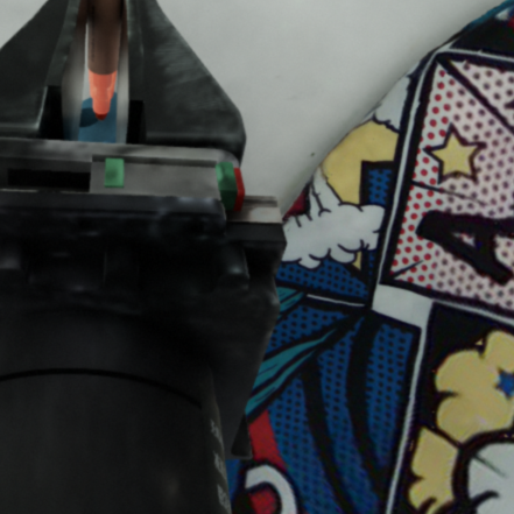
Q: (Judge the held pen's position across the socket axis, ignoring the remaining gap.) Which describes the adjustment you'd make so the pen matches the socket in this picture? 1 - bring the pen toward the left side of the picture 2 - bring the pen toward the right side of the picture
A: 1
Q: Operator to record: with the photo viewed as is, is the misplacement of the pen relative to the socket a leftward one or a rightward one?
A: Rightward
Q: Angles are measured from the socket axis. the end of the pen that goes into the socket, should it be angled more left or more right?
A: right
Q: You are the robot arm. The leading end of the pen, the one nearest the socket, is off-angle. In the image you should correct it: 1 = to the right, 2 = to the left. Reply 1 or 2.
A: 1
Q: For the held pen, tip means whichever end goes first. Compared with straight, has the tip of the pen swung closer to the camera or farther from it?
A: farther
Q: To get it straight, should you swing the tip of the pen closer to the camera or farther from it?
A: closer
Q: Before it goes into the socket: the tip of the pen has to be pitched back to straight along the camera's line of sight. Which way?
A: Toward the lens
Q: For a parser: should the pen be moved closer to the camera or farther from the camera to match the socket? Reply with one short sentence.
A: It should be moved farther from the camera.
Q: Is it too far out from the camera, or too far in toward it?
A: Too far in toward the camera, 5 mm.
